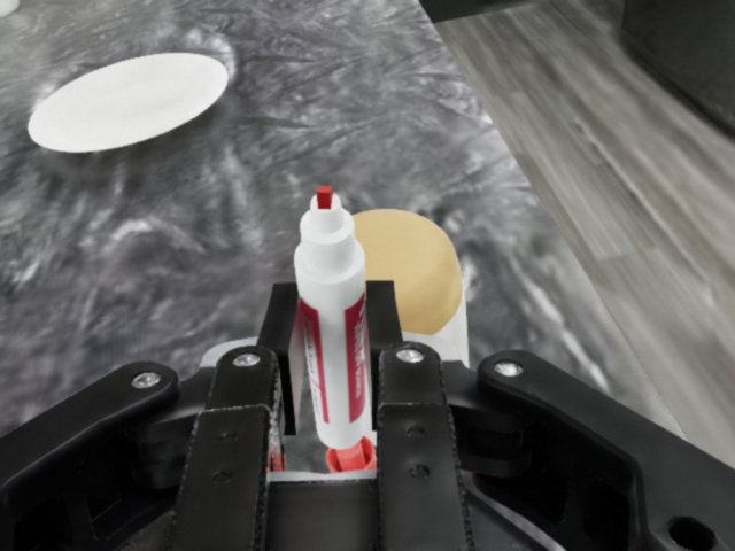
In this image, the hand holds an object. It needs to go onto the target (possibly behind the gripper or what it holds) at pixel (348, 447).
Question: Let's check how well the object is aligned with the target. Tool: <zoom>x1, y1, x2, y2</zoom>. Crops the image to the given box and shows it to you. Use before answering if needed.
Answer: <zoom>270, 360, 410, 500</zoom>
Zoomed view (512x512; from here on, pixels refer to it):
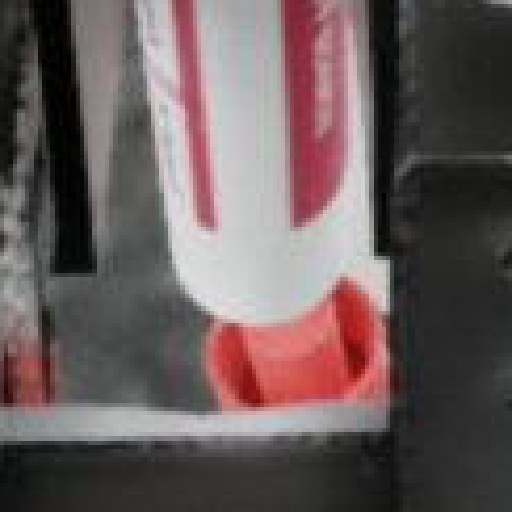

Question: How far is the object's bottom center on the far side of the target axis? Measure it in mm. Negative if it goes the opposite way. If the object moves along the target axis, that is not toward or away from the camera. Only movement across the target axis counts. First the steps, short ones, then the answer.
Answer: Bottom at (260, 245), target at (286, 316)
Gap along the axis ≈ 16.9 mm
Pushed straight on, it lands at (288, 342)
Its miss has a component of 25.2 px to the near side
Scale that way ≈ 8.46 px/mm
Offset = 25.2 / 8.46 = 3.0 mm
So: -3.0

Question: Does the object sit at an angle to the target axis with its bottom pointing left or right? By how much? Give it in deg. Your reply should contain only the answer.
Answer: left, 5°

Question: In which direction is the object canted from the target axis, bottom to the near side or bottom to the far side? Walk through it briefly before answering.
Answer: If it were straight, the object would be seen about 36° from end-on
It's seen about 26° from end-on
Its top leans 36 - 26 = 10° to the near side, so its bottom points to the far side
So: far side

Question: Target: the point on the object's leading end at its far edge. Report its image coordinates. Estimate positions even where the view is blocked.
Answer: (239, 168)

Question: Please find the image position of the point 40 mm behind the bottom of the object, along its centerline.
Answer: (245, 30)

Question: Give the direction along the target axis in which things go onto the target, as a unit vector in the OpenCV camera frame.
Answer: [0.14, 0.73, 0.66]
